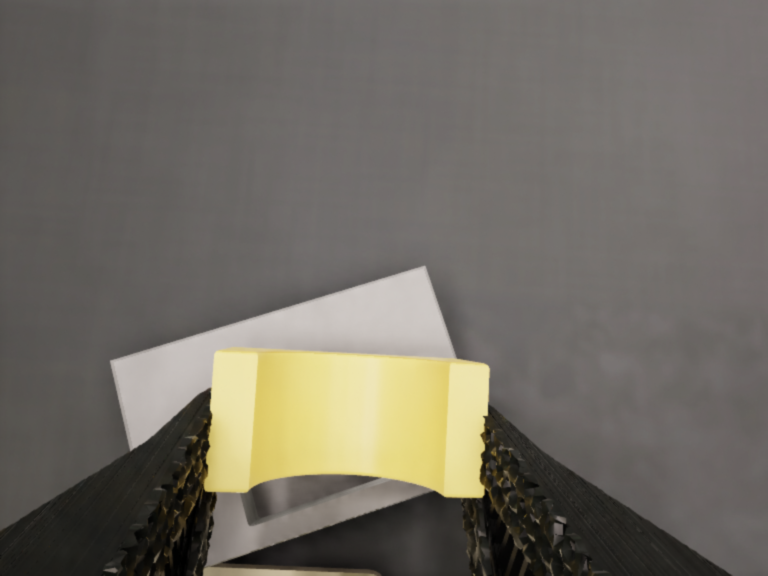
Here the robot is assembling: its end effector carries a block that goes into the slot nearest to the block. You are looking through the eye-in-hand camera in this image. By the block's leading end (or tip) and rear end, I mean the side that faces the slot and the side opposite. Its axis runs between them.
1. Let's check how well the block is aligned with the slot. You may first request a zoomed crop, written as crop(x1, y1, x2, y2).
crop(70, 146, 500, 576)
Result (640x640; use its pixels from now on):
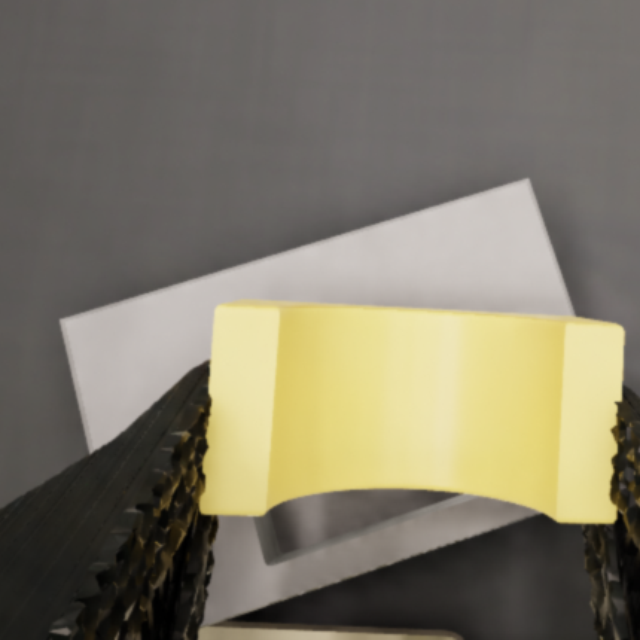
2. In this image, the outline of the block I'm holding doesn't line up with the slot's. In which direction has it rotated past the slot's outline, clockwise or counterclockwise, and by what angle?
Clockwise, 20°.
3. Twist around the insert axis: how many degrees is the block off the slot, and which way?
20°, clockwise
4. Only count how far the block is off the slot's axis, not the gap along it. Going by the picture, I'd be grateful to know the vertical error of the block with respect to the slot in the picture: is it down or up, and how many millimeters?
Up, 9 mm
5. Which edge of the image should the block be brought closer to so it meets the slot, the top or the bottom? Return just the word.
bottom
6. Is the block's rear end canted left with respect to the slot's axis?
no
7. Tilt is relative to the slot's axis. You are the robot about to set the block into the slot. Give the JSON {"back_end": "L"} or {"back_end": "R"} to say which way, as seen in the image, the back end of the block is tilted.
{"back_end": "R"}
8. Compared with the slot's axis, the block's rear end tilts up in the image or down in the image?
down
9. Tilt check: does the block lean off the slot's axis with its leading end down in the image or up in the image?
up
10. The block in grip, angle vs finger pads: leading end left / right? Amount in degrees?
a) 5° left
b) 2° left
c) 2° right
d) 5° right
b
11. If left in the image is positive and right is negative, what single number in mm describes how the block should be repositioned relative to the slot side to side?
+3 mm
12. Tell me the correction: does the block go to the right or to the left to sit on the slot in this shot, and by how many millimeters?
To the left, 3 millimeters
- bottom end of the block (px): (405, 392)
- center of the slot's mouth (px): (395, 441)
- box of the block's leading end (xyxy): [224, 298, 576, 483]
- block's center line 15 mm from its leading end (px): (412, 404)
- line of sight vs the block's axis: 8°
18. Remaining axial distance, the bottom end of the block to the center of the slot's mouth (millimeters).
Unclear when looking along the axis: about 9 to 29 mm. A look from the side would help.
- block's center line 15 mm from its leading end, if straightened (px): (402, 389)
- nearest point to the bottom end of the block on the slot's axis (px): (388, 444)
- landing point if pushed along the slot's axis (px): (410, 395)
